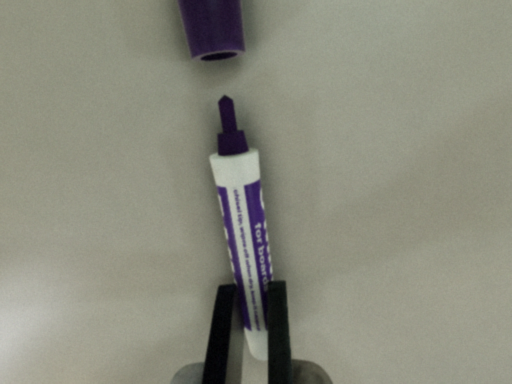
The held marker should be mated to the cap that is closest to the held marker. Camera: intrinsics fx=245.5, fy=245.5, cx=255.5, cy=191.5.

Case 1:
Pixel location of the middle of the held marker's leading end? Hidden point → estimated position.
[224, 94]
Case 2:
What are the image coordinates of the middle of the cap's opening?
[218, 56]
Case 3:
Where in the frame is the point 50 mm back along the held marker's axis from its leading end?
[246, 231]
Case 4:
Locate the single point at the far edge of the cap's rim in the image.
[219, 59]
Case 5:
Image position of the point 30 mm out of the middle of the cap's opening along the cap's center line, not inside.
[235, 154]
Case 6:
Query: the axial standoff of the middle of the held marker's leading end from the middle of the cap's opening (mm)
10 mm
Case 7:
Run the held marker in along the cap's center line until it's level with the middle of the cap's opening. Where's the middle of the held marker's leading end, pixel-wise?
[218, 58]
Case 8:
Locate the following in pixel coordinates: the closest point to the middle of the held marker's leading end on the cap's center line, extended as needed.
[225, 93]
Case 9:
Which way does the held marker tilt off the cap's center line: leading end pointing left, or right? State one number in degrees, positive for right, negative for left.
0.7
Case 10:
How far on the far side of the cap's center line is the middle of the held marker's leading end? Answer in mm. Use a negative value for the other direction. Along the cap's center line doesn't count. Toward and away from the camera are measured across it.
2
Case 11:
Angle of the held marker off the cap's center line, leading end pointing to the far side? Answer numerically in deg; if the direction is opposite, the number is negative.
1.3
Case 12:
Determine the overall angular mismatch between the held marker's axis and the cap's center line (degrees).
1.5°
